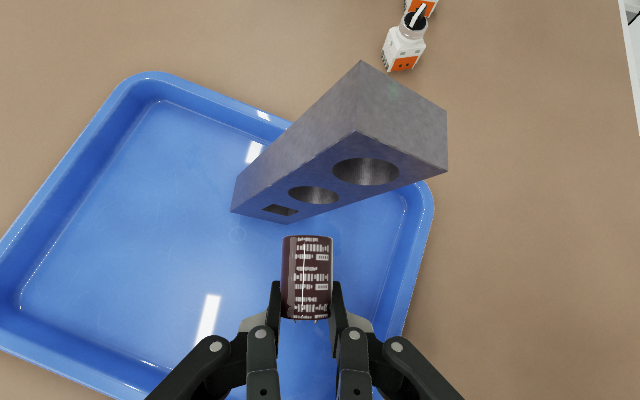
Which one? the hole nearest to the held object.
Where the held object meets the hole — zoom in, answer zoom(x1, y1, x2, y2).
zoom(190, 110, 450, 370)
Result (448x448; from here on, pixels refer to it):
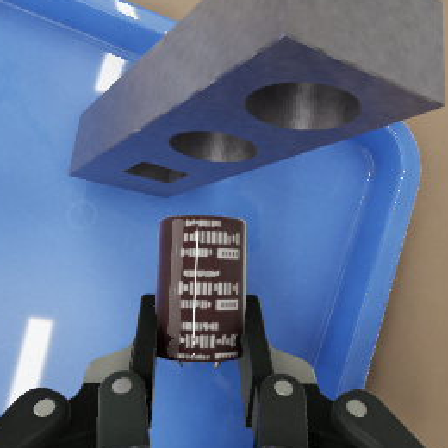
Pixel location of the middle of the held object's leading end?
(202, 219)
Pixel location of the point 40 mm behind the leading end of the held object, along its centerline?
(199, 342)
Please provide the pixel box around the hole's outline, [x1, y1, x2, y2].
[168, 131, 258, 162]
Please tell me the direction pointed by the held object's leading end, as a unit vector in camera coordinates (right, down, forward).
[0.02, -0.98, 0.22]
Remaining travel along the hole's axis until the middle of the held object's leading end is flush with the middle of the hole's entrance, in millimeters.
31 mm
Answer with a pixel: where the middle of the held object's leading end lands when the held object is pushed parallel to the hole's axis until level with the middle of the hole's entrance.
(212, 136)
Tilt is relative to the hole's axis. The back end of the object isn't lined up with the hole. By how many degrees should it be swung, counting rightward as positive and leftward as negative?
-5°
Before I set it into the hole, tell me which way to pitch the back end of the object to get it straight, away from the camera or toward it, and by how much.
Toward the camera by 5°
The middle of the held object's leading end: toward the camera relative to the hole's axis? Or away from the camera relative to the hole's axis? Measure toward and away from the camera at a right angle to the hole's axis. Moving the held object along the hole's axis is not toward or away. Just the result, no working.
toward
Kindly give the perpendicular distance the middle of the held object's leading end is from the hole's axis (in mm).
13 mm
